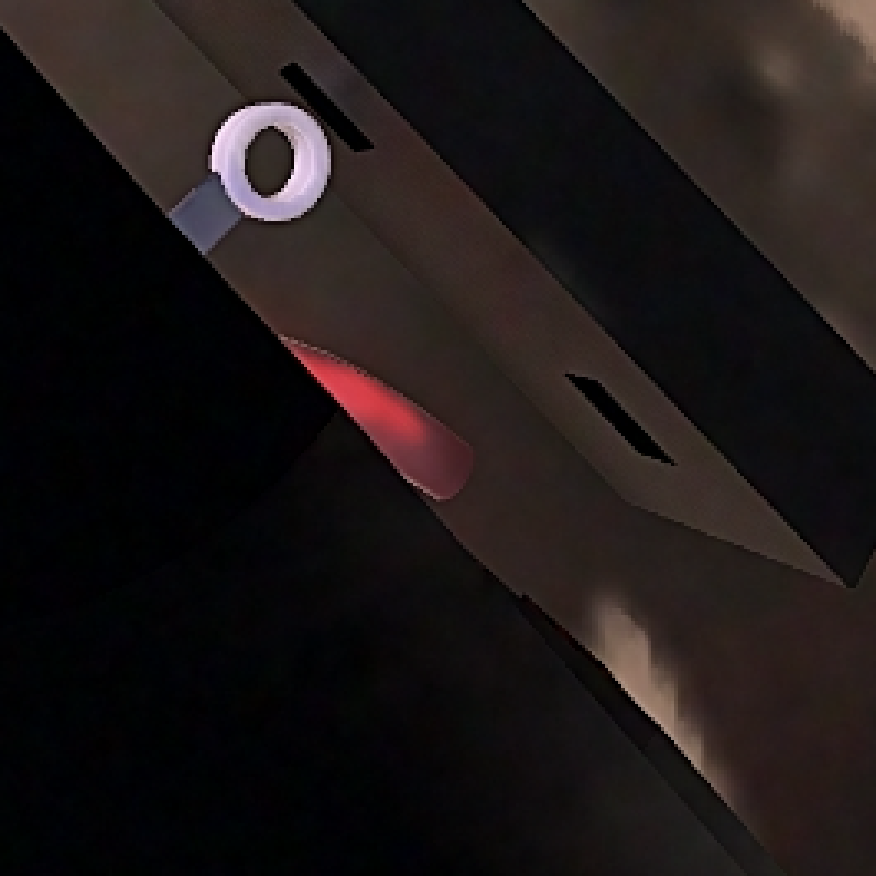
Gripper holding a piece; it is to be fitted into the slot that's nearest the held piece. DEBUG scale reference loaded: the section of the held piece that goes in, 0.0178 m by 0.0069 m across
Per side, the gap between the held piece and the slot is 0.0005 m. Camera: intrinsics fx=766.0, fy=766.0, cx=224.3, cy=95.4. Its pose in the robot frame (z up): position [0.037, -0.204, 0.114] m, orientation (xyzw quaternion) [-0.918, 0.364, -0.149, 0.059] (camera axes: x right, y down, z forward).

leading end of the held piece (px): x=309, y=122
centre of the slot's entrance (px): x=325, y=108
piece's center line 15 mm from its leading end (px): x=242, y=187
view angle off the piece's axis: 72 degrees
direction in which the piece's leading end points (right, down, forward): [0.71, -0.66, 0.25]
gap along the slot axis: 3.6 mm
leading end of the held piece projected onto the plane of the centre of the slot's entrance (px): x=324, y=107
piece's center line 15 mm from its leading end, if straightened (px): x=244, y=187
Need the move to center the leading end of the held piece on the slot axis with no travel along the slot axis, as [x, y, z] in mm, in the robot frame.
[0.0, -0.2, 0.2]
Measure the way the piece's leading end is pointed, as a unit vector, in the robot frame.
[1.00, -0.01, 0.07]
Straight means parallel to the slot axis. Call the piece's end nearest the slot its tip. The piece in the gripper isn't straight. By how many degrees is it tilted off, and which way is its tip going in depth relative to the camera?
4°, tip toward the camera
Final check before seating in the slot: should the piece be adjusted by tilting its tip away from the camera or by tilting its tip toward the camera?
It should be adjusted by tilting its tip 4° away from the camera.
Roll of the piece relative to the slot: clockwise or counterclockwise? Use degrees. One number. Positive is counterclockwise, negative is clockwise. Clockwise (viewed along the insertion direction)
-12
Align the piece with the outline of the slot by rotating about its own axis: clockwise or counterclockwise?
counterclockwise
